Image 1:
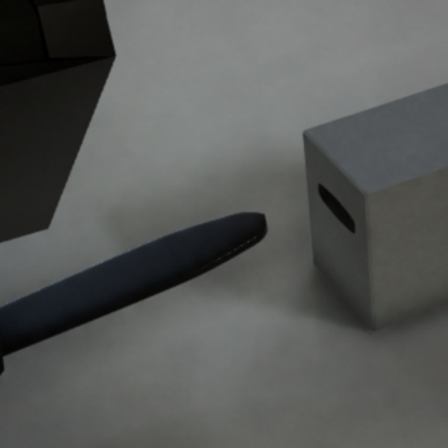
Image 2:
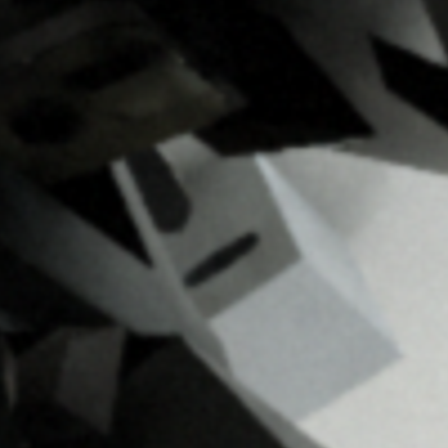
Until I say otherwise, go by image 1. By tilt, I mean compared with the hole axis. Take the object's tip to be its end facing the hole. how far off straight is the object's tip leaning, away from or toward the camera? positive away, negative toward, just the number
-2°
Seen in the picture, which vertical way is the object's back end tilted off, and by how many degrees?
Down, 4°
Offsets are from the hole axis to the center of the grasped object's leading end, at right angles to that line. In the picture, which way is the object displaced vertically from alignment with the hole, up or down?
Up
